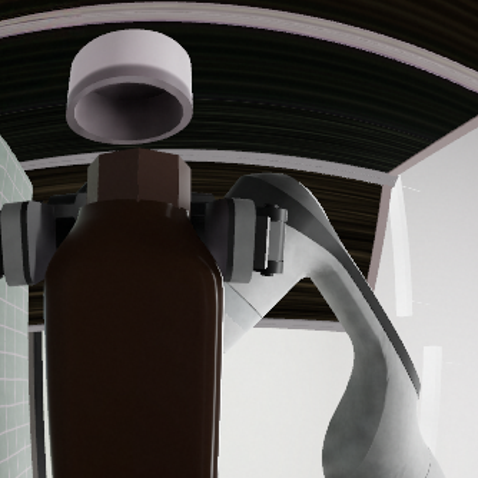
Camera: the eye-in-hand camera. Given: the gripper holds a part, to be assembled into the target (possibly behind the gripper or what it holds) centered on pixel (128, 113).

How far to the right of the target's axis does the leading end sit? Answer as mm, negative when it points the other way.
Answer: 3

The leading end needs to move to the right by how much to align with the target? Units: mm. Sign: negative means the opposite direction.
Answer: -3

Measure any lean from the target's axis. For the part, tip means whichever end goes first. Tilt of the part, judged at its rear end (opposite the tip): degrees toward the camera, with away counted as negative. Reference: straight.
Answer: -7°

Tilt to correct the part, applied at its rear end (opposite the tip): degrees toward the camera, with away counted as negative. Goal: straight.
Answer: 7°

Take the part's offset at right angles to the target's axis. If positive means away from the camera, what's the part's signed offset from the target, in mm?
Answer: +7 mm

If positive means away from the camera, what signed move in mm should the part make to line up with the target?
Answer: -7 mm

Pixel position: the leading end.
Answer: (139, 166)

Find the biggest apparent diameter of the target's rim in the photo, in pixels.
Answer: 110 px

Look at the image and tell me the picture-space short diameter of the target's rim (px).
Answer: 57 px

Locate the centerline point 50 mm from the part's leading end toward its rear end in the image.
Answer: (137, 327)

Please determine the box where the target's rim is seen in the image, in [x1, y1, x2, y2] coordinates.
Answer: [74, 82, 183, 139]

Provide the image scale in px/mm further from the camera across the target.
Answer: 1.8

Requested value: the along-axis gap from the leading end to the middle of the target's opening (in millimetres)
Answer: 16 mm

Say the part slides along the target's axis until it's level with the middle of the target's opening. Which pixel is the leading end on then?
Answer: (139, 126)
